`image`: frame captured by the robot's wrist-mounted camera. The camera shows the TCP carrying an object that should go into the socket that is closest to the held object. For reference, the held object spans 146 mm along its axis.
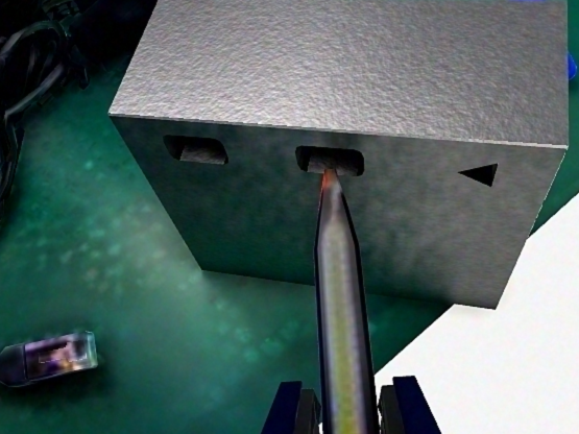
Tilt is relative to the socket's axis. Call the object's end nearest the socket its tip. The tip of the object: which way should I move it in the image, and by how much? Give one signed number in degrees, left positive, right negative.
-14°
